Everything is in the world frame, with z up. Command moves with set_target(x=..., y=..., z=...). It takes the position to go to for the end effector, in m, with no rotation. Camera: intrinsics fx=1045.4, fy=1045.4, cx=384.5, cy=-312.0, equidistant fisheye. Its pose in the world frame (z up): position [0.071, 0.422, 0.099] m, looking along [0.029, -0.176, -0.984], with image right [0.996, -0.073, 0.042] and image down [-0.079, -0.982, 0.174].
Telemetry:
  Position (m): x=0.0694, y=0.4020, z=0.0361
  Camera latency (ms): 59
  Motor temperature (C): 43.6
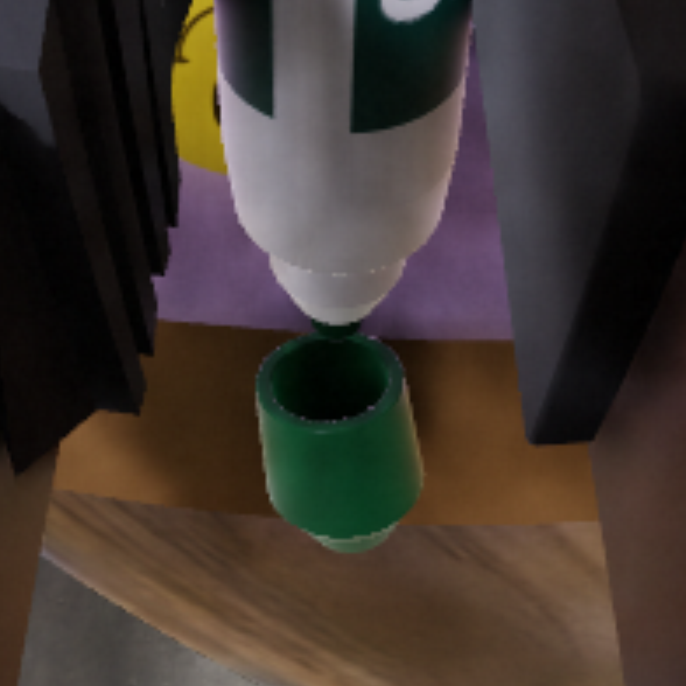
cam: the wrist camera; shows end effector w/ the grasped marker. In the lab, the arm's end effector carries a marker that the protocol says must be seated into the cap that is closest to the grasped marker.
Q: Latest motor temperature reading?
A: 43.6 C

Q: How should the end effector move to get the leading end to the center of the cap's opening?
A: set_target(x=0.0675, y=0.3898, z=0.0305)
